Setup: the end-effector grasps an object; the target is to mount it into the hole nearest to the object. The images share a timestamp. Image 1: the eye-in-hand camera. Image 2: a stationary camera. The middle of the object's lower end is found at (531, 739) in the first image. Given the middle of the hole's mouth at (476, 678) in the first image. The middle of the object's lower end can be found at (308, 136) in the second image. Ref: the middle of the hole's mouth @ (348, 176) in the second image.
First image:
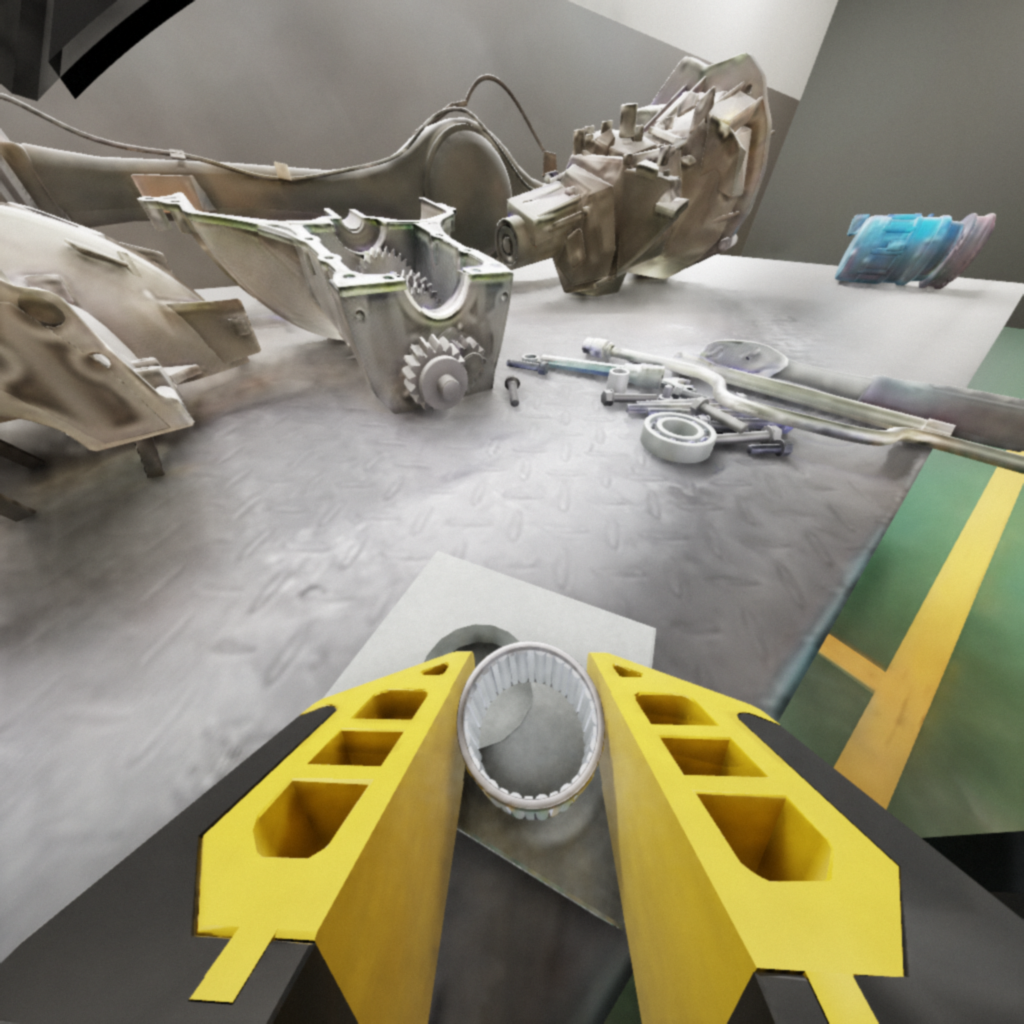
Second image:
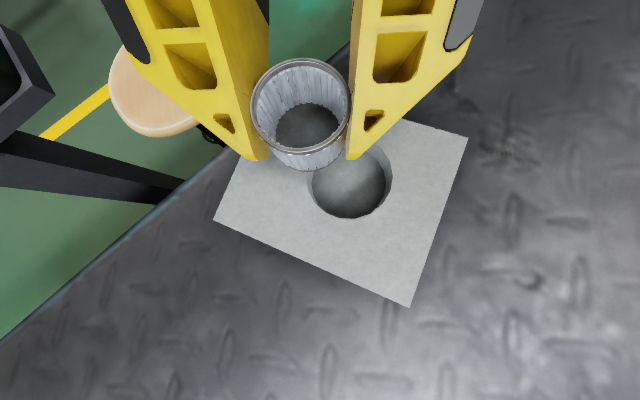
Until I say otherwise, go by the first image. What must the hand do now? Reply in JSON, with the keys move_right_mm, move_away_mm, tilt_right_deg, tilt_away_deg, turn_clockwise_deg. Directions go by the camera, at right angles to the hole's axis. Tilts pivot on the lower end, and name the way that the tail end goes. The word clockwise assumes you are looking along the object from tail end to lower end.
{"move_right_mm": -15.0, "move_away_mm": 18.0, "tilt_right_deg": 4, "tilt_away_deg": 0, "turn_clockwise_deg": 0}
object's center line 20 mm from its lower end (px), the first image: (529, 715)
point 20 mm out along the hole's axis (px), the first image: (471, 649)
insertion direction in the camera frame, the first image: [-0.01, 0.74, 0.68]
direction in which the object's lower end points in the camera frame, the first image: [0.06, 0.74, 0.67]
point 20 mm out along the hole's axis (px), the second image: (349, 160)
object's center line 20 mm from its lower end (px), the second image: (301, 107)
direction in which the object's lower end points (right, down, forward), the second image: [0.06, 0.13, 0.99]
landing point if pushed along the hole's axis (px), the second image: (310, 140)
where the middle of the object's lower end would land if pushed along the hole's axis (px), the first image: (530, 743)
